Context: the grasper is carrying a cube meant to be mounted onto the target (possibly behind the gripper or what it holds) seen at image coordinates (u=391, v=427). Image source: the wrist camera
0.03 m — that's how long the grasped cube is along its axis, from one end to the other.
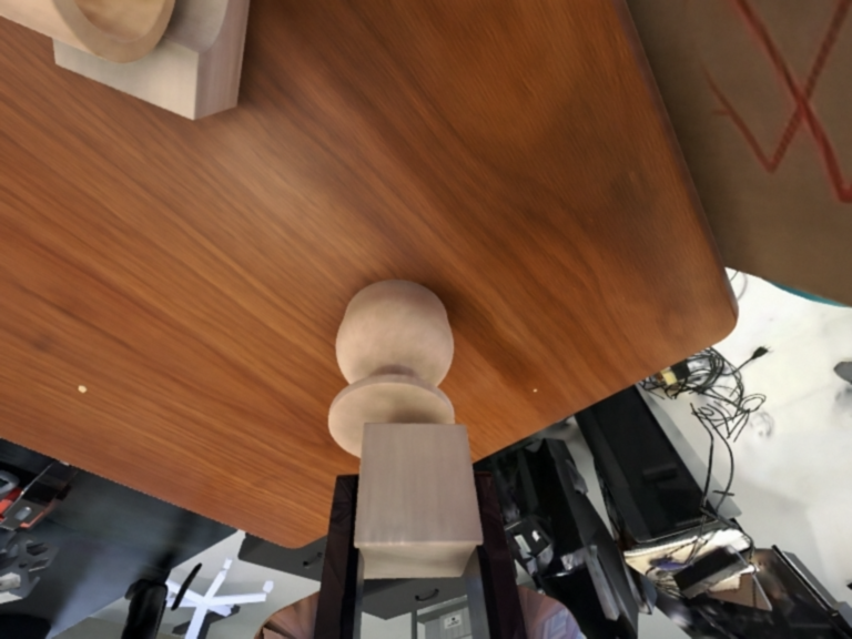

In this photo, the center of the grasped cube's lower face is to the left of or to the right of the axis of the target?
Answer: Right
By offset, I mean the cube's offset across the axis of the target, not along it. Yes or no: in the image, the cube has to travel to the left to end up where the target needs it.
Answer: Yes
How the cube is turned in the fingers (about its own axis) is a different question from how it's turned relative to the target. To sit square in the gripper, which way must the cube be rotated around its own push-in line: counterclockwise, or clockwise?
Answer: It must be rotated counterclockwise, by 3 degrees.
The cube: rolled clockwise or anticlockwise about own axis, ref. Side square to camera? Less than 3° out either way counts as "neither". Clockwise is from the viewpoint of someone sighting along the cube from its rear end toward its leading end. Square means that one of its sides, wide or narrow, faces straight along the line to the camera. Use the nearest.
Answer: Clockwise
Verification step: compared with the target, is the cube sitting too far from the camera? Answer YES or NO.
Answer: NO
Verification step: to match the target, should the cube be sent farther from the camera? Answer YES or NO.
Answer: YES
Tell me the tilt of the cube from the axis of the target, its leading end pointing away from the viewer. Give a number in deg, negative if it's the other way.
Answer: -7
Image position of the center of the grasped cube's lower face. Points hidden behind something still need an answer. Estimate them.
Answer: (411, 448)
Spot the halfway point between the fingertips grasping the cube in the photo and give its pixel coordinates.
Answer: (413, 490)
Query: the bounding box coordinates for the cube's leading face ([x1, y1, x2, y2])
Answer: [363, 420, 466, 470]
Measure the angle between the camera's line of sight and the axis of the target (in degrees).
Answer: 52°
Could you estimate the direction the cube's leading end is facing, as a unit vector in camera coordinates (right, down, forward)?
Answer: [-0.04, -0.68, 0.73]
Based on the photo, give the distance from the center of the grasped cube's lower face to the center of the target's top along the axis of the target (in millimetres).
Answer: 9.4 mm
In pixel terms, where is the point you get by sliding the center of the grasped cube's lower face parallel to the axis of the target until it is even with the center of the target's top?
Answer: (411, 422)
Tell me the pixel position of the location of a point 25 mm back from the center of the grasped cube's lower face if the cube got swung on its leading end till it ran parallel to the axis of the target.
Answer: (411, 537)
